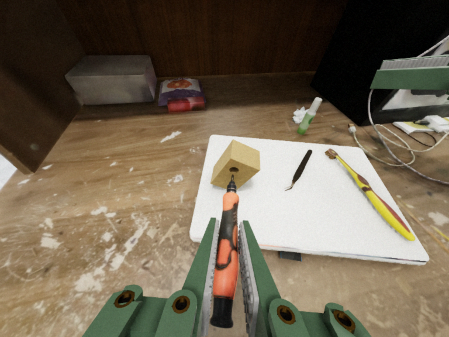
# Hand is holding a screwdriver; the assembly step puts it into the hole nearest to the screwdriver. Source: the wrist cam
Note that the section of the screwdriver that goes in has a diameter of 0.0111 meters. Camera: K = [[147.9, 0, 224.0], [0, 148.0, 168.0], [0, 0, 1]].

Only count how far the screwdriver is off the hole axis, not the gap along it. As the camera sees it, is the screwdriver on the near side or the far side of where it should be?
the far side
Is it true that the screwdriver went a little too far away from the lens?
Yes
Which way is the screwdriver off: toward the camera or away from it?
Away from the camera, 4 mm.
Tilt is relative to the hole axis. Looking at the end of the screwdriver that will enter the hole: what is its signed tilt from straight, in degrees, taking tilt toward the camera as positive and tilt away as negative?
-5°
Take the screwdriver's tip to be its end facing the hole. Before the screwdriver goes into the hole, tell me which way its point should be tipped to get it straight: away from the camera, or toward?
Toward
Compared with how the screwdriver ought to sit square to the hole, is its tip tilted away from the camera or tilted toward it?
Away from the camera
